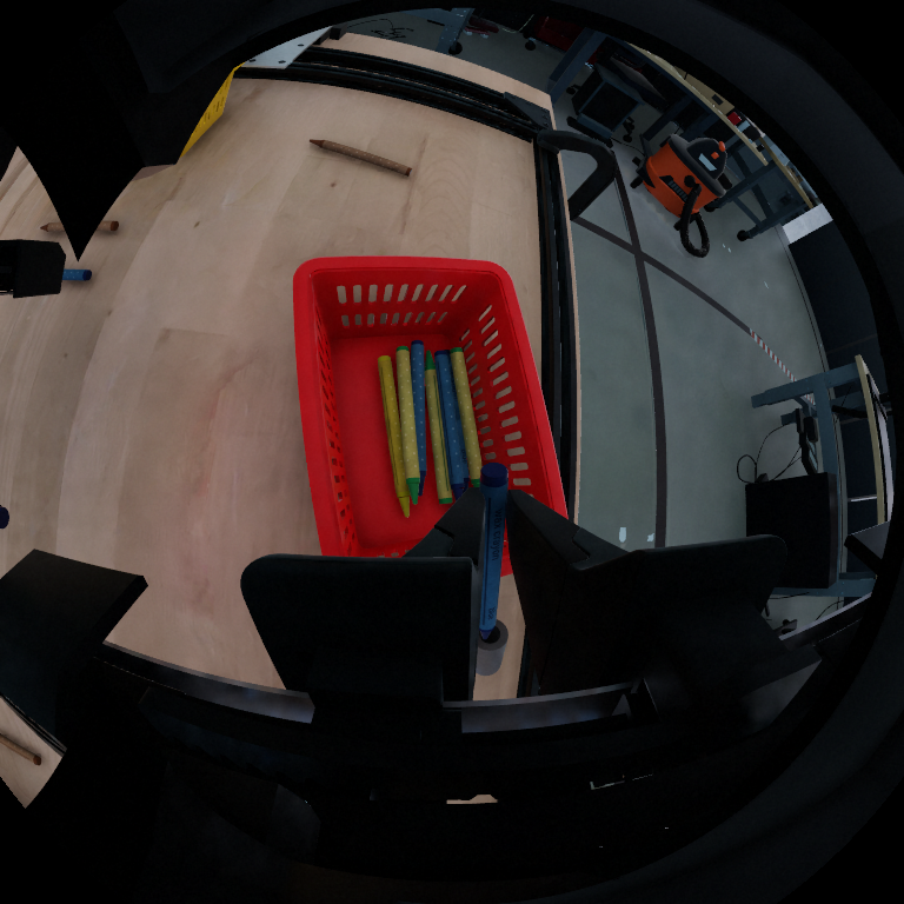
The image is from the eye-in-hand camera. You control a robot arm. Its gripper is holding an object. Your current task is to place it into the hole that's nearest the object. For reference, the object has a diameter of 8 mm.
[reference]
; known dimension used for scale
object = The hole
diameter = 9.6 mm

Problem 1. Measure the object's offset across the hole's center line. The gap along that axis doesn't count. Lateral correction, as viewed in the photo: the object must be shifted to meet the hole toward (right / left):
Right
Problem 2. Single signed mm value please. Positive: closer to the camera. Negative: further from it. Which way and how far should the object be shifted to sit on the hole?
-2.9
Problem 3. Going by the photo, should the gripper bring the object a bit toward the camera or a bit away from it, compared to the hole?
A bit away from the camera, 2.9 mm.
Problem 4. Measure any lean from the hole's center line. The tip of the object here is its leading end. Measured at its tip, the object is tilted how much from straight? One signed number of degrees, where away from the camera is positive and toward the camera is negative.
-6°
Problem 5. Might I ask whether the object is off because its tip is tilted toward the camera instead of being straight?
Yes
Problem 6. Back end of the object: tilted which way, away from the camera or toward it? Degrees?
Away from the camera, 6°
